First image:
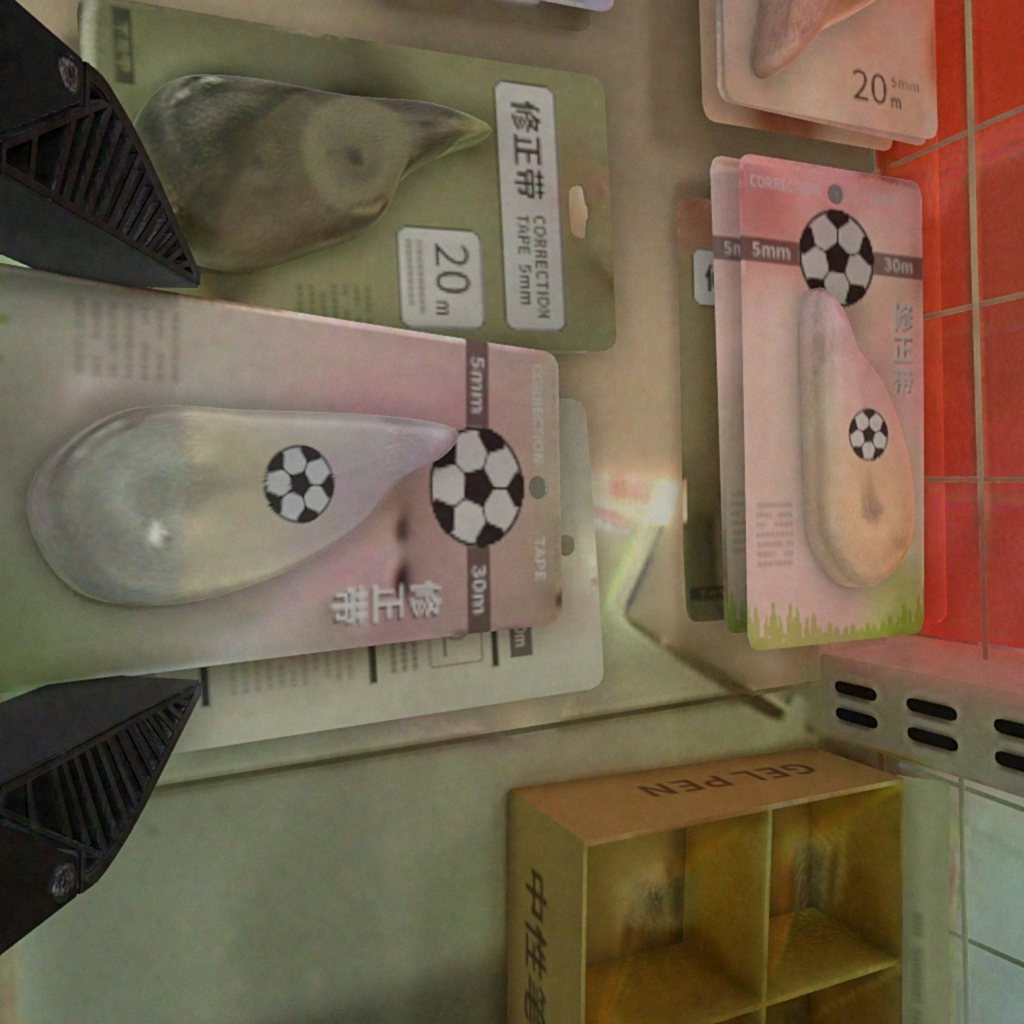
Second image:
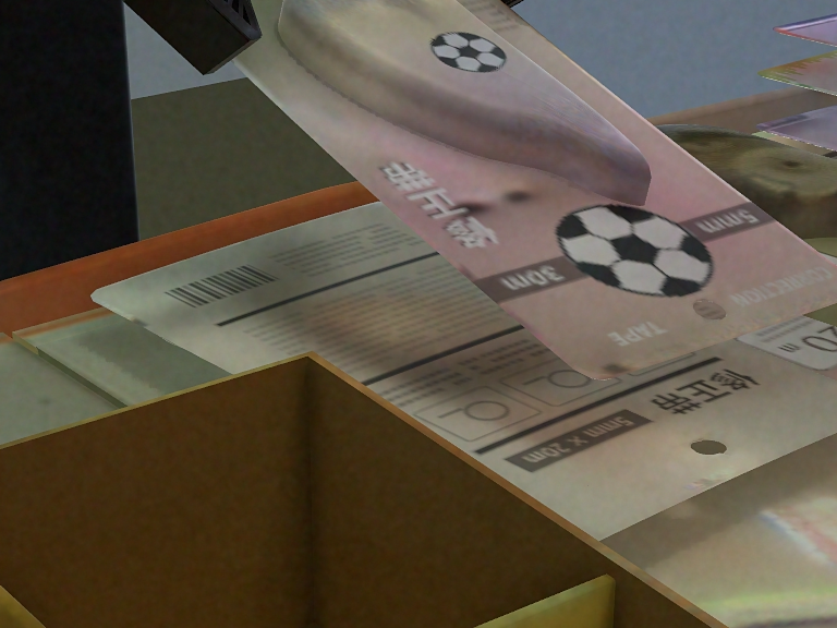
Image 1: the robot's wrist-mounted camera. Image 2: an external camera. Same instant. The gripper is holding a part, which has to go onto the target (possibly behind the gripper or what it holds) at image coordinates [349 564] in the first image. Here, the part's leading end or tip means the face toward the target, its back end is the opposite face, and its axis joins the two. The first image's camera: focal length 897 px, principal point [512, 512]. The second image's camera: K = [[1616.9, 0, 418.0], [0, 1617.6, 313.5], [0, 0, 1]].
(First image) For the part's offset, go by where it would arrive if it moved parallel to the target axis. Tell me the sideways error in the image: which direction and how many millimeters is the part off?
Left, 18 mm
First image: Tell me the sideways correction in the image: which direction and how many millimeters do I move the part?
Right, 18 mm
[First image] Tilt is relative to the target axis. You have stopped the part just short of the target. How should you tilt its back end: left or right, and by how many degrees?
Left, 19°
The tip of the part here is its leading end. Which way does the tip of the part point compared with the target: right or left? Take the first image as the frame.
Left
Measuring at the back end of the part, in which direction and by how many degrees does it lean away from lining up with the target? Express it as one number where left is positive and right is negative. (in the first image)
-19°
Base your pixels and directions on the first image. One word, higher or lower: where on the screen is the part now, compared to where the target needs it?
higher
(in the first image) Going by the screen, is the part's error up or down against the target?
The error is up on the screen.
